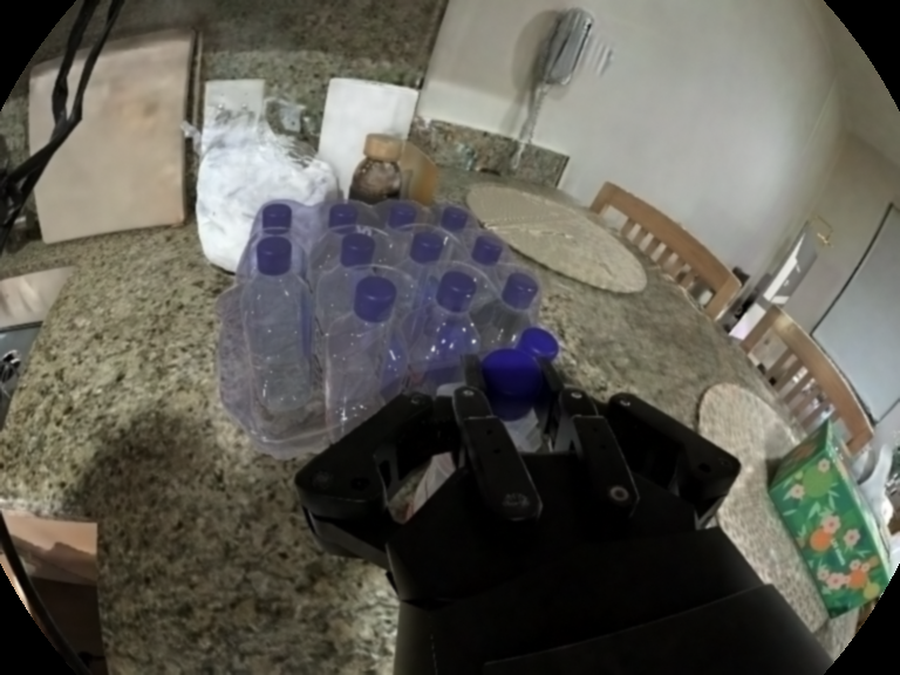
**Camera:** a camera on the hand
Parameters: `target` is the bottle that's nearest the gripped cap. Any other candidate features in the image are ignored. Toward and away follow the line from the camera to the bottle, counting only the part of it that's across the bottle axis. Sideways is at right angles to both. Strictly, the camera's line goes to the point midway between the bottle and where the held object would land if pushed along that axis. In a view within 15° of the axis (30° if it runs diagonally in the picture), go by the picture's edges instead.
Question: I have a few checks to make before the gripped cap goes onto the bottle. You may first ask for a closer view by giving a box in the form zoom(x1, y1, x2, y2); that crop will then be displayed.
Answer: zoom(400, 370, 570, 540)
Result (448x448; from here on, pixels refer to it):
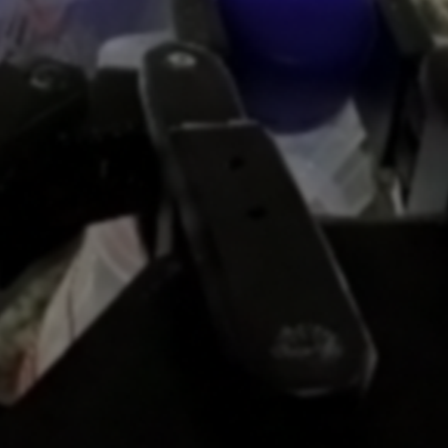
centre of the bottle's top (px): (322, 169)
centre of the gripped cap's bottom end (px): (276, 68)
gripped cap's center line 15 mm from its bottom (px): (291, 17)
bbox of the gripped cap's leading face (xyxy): [197, 6, 354, 136]
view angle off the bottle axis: 42 deg
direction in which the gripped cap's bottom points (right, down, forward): [-0.05, 0.71, 0.71]
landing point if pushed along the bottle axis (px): (242, 121)
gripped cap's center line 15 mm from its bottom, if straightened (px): (309, 15)
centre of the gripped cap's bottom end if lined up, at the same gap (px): (362, 119)

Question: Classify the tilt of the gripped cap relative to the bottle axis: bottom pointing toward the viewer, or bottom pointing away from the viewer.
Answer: away

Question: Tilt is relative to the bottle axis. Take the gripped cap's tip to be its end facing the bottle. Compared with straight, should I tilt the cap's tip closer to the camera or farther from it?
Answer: Closer to the camera.

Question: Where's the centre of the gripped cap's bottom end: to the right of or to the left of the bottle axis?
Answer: left
